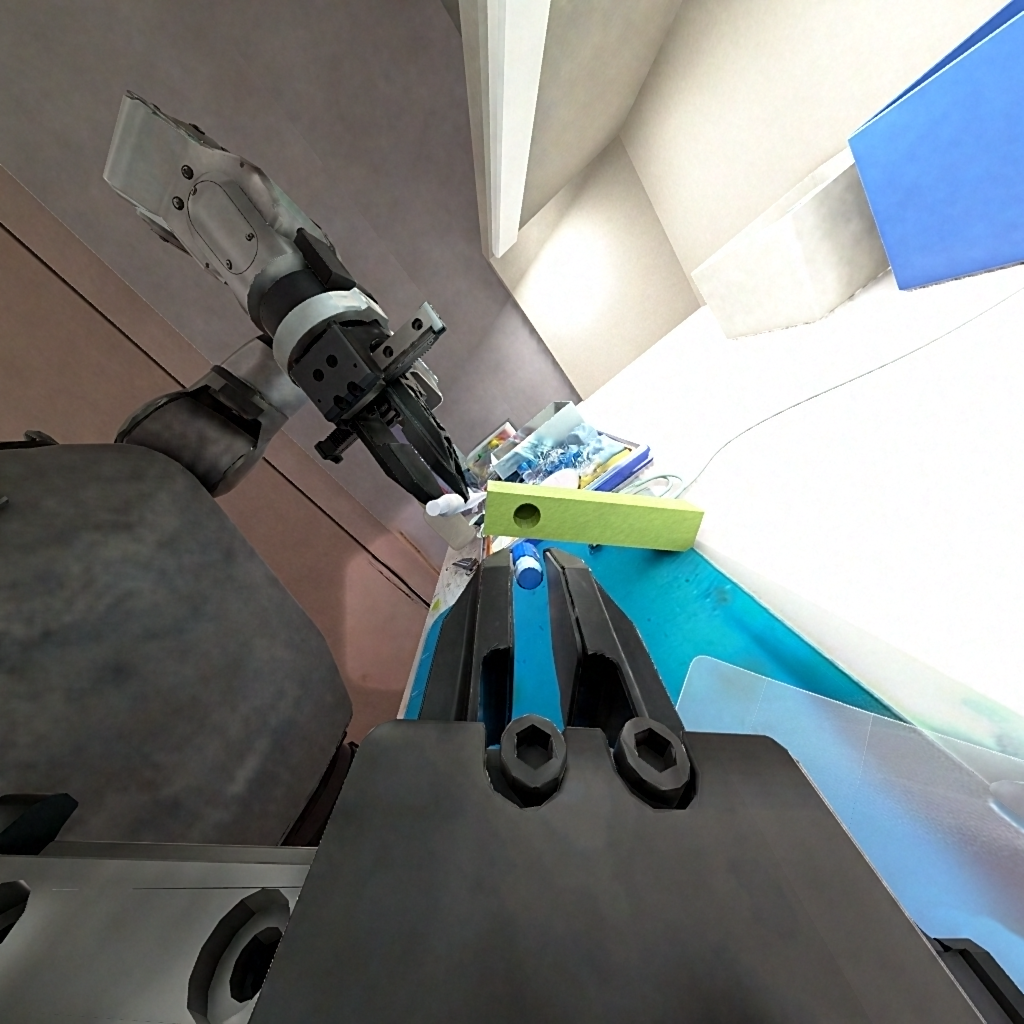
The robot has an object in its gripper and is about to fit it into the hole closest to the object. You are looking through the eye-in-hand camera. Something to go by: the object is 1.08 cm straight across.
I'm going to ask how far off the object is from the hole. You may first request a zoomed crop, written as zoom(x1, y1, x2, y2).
zoom(430, 470, 590, 630)
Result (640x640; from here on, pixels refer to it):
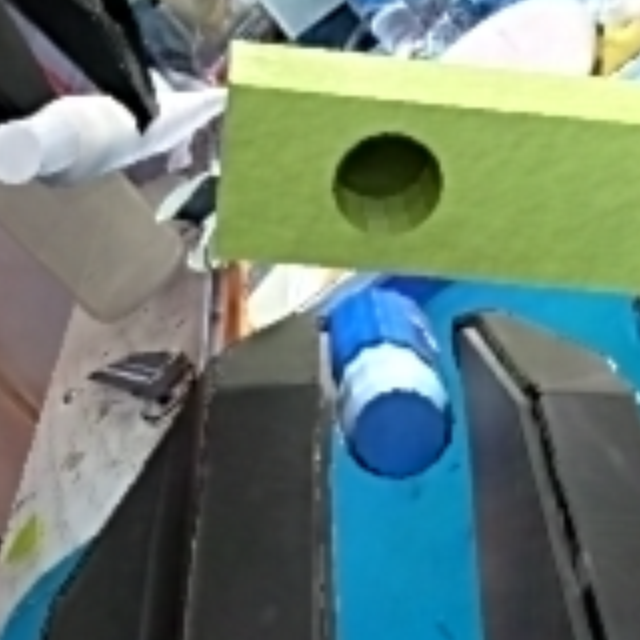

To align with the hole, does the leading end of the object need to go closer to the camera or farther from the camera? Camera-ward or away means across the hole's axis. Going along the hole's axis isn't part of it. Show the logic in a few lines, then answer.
Leading end at (374,342), hole at (388,185)
Gap along the axis ≈ 27.7 mm
Pushed straight in, it lands at (351,225)
Its miss has a component of 30.9 px farther from the camera
Scale that way ≈ 8.15 px/mm
Offset = 30.9 / 8.15 = 3.8 mm
Answer: closer

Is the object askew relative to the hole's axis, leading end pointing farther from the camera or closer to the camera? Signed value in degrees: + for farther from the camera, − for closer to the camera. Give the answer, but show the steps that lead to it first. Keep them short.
Leading end at (374,342)
10 mm back along its center line: (386,385)
If it were straight, that would be at (384,398)
The difference has a component of 12.2 px closer to the camera
At about 10.18 px/mm, that's 12.2 / 10.18 = 1.2 mm
Its back end leans asin(1.2 / 10) = 7° that way, so its leading end points farther from the camera
Answer: +7

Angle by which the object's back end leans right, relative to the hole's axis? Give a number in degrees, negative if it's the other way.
+2

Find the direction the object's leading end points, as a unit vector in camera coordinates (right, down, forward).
[-0.07, -0.23, 0.97]
